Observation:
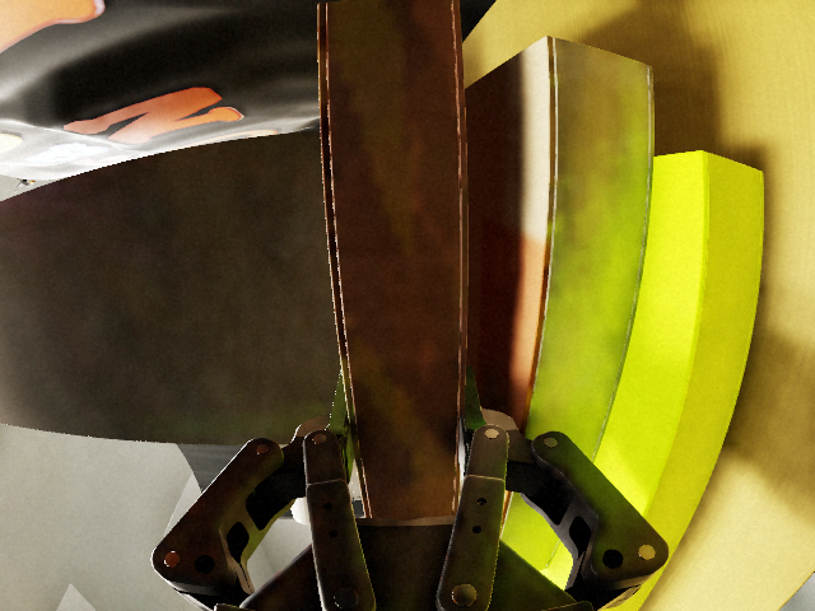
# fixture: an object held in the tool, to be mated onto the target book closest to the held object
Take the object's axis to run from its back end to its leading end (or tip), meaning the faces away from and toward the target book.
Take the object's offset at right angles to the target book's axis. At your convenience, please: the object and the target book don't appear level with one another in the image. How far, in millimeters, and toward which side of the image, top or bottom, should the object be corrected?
Toward the bottom, 2.2 mm
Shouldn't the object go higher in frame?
No
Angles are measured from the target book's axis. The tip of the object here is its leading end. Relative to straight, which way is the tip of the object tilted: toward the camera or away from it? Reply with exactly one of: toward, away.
toward
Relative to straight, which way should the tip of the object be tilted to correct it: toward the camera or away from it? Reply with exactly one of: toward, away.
away
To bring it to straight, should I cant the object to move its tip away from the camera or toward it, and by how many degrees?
Tip away from the camera, 4°
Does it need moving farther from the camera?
No.
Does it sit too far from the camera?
Yes.
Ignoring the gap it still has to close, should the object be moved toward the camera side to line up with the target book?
Yes
